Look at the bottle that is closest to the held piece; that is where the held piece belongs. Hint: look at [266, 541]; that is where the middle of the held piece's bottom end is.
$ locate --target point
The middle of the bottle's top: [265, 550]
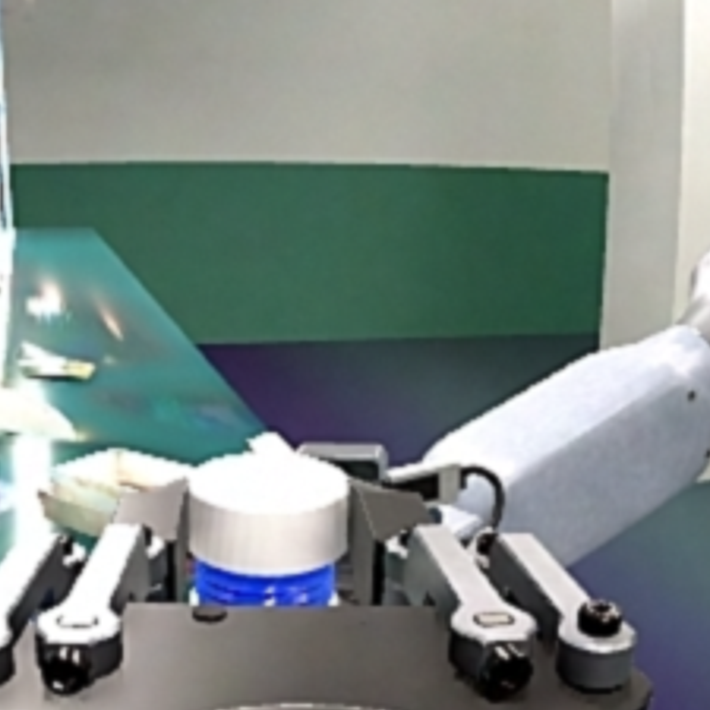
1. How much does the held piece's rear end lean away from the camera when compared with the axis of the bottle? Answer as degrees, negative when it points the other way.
-2

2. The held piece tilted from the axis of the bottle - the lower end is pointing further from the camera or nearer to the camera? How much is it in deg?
Further, 2°
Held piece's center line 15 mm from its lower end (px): [268, 478]
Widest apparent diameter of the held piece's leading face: 163 px
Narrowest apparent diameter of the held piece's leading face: 65 px
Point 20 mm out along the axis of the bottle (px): [266, 467]
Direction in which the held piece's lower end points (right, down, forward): [-0.01, 0.97, 0.23]
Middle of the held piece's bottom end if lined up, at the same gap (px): [265, 538]
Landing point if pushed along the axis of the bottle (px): [266, 553]
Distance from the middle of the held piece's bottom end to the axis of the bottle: 0.0017 m
